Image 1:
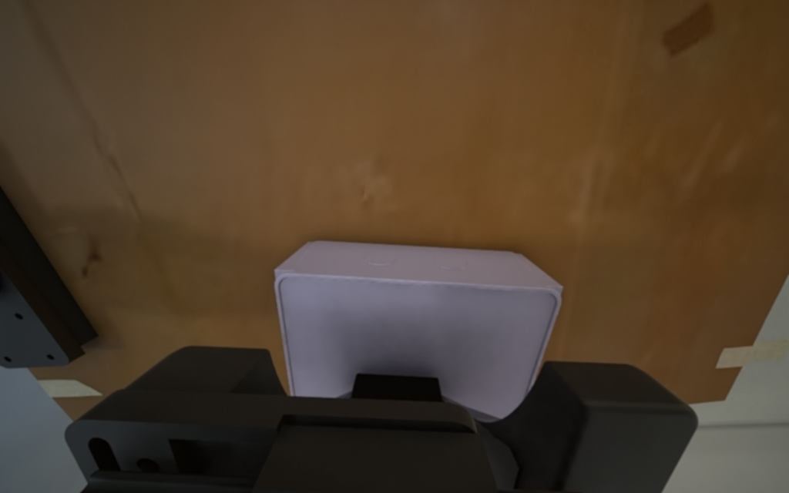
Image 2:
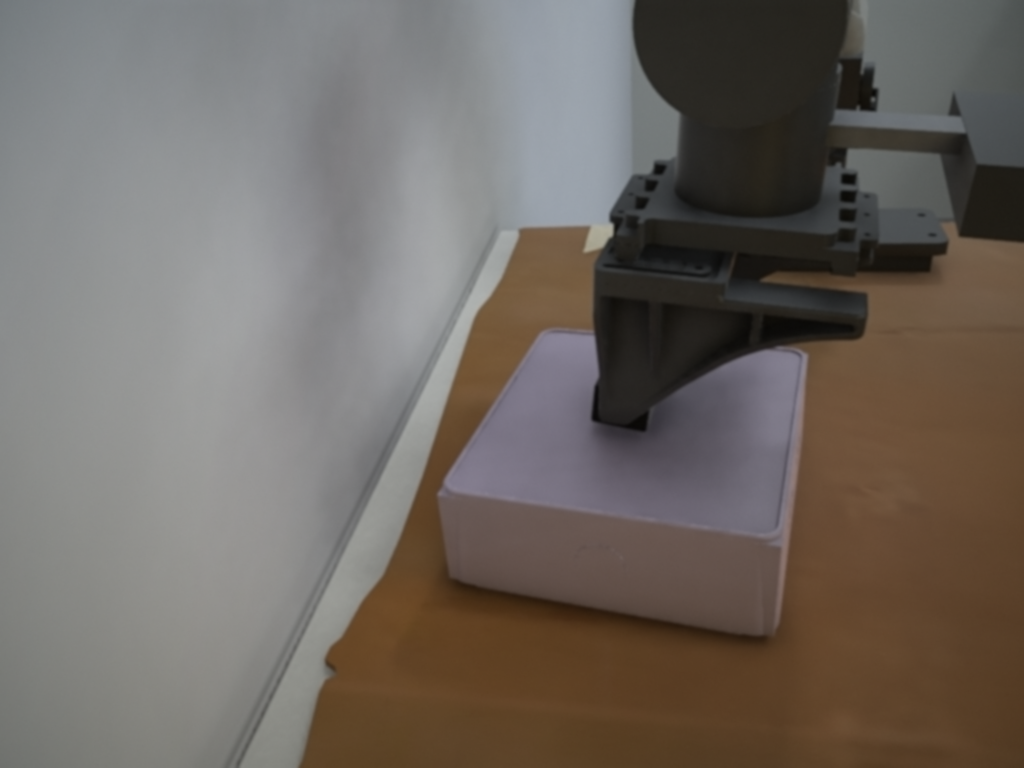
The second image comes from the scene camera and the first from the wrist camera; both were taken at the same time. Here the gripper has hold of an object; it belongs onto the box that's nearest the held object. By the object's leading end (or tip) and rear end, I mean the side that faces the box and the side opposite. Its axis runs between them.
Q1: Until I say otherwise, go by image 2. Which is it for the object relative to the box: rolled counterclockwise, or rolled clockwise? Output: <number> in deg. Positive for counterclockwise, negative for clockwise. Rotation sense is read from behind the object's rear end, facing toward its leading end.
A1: 1
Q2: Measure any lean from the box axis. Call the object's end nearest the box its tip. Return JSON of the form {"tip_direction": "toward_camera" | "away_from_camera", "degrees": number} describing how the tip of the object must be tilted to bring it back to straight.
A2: {"tip_direction": "toward_camera", "degrees": 2}
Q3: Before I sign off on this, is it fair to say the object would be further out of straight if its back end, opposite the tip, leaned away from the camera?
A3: No
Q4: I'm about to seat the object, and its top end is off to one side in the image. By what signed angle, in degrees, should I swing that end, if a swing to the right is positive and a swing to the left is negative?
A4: -7°
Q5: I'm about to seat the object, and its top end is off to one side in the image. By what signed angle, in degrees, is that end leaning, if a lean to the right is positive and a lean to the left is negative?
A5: 7°
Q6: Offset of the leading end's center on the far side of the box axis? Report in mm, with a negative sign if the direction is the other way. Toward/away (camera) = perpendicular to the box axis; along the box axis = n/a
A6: 8
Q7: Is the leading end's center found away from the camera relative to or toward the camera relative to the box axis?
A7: Away
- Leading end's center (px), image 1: (396, 391)
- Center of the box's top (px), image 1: (408, 379)
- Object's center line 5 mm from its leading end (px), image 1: (396, 398)
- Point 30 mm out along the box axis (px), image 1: (409, 432)
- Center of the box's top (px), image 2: (639, 414)
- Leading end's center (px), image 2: (628, 399)
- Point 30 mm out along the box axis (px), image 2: (638, 358)
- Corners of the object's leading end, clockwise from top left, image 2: (613, 368), (665, 378), (645, 434), (589, 422)
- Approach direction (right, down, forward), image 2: [0.08, 0.86, 0.50]
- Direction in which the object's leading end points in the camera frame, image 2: [-0.04, 0.84, 0.54]
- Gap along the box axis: 3 mm
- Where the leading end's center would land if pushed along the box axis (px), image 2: (629, 405)
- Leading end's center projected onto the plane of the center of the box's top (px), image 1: (396, 386)
